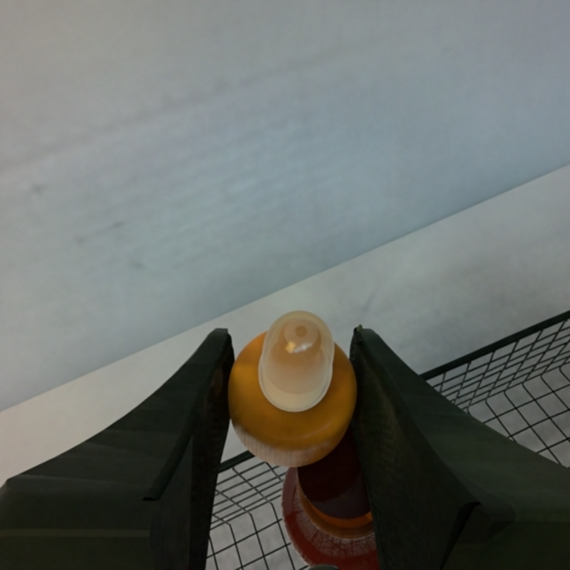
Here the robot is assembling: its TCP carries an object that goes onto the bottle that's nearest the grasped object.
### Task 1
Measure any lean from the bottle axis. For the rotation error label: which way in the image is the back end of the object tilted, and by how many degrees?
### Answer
Right, 9°
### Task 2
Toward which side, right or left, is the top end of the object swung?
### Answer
right
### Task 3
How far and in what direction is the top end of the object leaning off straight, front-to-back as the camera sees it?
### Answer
9° toward the camera
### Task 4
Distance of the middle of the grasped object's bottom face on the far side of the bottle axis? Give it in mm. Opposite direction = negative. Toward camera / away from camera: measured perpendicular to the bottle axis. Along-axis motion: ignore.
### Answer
+17.1
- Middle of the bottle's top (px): x=342, y=467
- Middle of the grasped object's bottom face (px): x=290, y=402
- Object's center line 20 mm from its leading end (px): x=292, y=377
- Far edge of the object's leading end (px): x=272, y=348
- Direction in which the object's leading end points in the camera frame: [-0.02, 0.52, 0.85]
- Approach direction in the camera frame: [0.18, 0.60, 0.78]
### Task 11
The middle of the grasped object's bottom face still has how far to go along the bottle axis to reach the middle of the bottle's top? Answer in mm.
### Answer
Can't tell exactly from nearly end-on: roughly 3 to 16 mm. A side view would help.
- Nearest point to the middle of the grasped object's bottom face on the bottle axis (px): x=339, y=454
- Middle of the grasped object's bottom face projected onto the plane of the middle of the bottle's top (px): x=296, y=418
